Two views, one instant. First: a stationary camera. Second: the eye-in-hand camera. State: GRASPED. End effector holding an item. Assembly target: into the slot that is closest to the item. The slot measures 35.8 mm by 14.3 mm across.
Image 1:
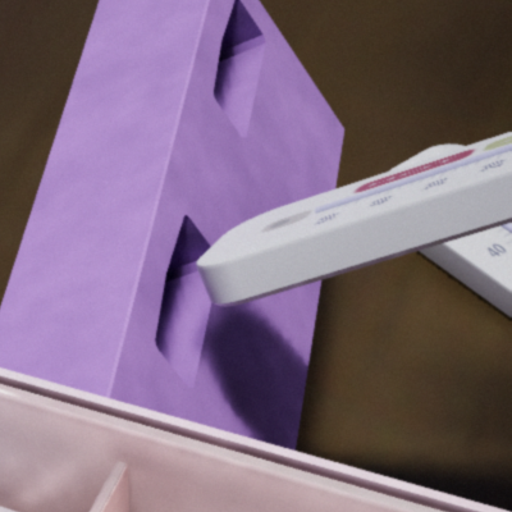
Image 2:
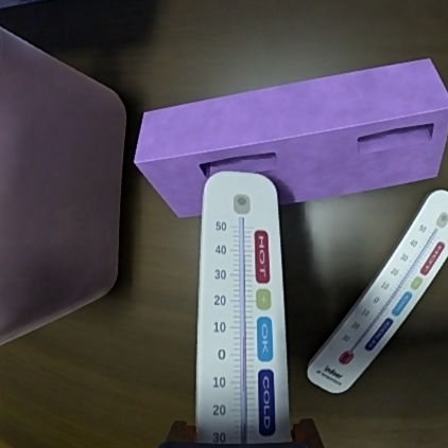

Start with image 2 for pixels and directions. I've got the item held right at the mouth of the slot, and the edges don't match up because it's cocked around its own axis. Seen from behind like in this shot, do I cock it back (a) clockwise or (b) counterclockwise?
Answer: b
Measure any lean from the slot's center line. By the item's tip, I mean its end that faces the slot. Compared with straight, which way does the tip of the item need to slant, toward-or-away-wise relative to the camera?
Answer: Away from the camera
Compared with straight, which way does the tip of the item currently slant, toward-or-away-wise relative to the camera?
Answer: Toward the camera
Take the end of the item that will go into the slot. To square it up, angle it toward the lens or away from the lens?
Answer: Away from the lens
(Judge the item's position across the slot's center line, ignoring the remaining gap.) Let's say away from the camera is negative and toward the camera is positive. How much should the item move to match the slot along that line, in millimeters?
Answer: -3.5 mm
